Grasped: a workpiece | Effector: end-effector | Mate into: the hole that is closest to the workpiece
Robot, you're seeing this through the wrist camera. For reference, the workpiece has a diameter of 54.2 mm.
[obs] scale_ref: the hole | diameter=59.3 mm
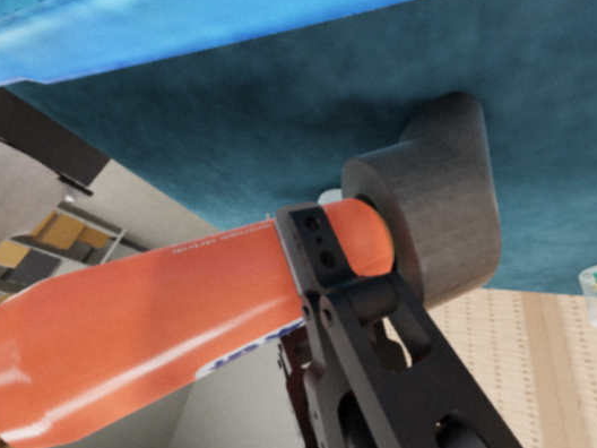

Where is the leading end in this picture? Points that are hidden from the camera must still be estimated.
(366, 239)

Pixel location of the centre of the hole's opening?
(372, 237)

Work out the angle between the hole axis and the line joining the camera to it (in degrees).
71

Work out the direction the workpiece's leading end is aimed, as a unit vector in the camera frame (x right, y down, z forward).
[0.84, -0.24, 0.49]

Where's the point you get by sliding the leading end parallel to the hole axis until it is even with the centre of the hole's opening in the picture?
(377, 235)

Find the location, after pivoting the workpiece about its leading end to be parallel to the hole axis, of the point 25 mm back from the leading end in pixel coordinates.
(328, 253)

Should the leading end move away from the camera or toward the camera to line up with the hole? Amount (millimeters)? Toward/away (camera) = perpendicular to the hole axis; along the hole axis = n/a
Hard to tell from this view: somewhere between 6.0 mm away and 16.0 mm away. I'd look again from closer, or from another side.

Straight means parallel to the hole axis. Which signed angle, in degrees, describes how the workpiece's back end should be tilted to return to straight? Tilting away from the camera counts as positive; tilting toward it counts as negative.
+17°

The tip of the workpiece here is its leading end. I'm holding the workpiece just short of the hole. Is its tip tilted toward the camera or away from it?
Away from the camera.
